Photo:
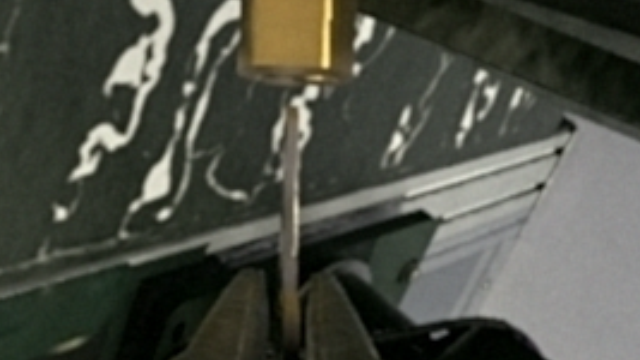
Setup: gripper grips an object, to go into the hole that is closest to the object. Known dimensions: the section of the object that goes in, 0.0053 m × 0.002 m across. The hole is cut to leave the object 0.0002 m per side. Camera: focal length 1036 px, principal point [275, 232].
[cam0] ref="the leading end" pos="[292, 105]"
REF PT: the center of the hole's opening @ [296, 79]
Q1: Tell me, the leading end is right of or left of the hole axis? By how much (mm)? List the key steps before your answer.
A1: Leading end at [292, 105], hole at [296, 79]
Gap along the axis ≈ 3.6 mm
Pushed straight in, it lands at [293, 79]
Its miss has a component of 3.4 px left
Scale that way ≈ 7.31 px/mm
Offset = 3.4 / 7.31 = 0.5 mm
So: left, 0.5 mm
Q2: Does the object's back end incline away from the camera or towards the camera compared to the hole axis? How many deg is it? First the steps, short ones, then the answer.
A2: If it were straight, the object would be seen about 89° from end-on
It's seen about 86° from end-on
Its back end leans 89 - 86 = 3° towards the camera, so its leading end points away from the camera
So: towards, 3°
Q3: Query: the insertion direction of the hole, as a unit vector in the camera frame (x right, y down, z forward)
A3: [0.04, -0.99, -0.10]
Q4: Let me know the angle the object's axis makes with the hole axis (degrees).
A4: 3°
